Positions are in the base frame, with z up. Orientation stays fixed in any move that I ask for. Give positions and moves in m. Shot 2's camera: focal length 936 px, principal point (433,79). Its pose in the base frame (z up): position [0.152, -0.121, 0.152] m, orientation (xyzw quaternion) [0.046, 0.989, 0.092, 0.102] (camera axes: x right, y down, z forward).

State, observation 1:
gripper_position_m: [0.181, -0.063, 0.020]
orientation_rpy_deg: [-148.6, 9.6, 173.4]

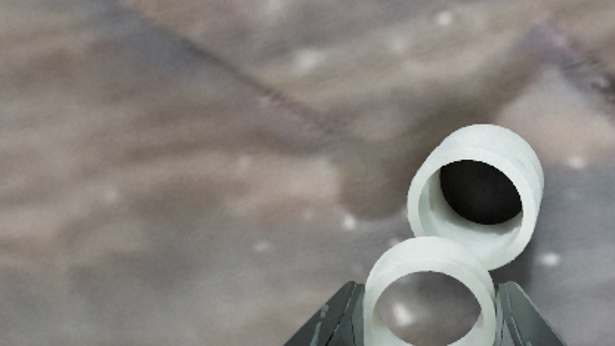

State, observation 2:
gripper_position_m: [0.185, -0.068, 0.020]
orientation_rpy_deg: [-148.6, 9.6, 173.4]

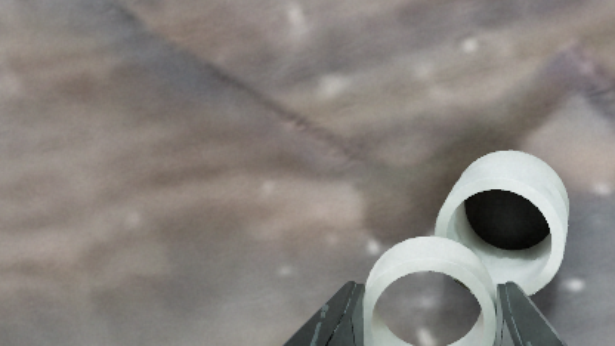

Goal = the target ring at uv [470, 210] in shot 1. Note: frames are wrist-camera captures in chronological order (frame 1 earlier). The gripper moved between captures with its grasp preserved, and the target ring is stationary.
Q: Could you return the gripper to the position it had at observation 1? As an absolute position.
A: [0.181, -0.063, 0.020]

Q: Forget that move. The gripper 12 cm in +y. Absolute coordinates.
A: [0.185, 0.052, 0.020]
